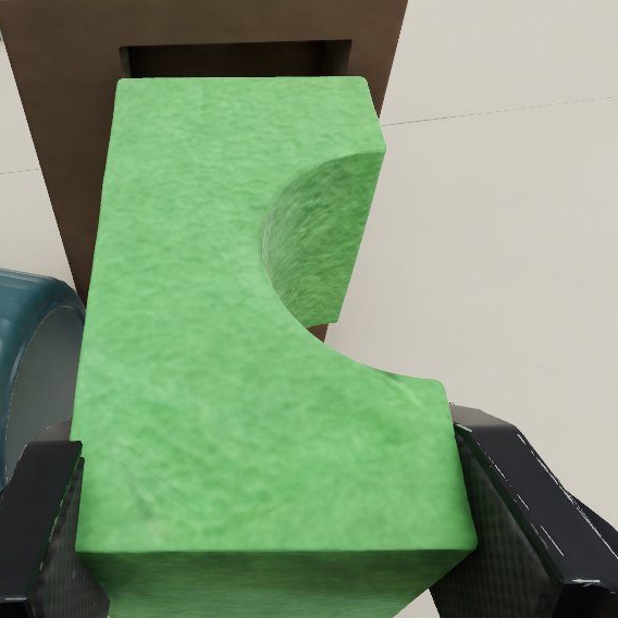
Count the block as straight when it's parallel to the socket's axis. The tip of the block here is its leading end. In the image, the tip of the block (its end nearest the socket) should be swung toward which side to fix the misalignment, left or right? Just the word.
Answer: left

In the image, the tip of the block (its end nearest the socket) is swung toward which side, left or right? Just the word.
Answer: right

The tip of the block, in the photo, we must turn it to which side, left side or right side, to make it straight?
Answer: left

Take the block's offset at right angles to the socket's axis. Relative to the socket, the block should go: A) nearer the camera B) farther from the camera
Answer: B
